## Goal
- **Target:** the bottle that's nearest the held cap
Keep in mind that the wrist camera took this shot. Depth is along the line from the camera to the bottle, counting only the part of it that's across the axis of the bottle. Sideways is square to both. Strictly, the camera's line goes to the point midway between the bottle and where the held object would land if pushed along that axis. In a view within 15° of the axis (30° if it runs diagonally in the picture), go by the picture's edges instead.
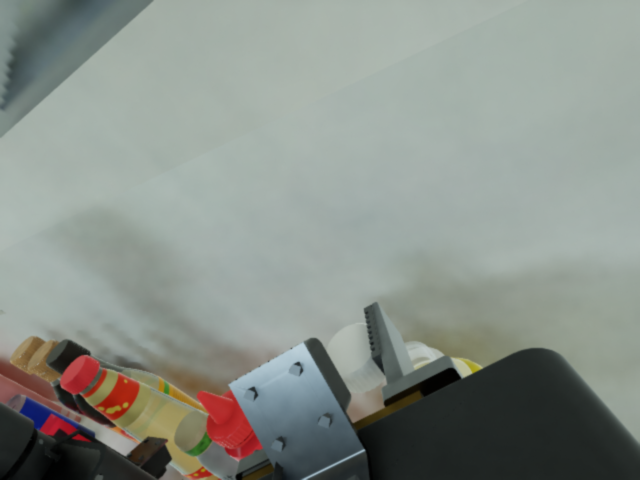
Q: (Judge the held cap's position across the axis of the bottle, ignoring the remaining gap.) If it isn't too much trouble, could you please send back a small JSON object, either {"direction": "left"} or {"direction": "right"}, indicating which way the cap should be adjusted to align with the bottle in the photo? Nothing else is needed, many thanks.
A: {"direction": "right"}
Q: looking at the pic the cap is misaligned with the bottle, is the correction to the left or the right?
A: to the right
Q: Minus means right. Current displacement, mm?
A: 17 mm
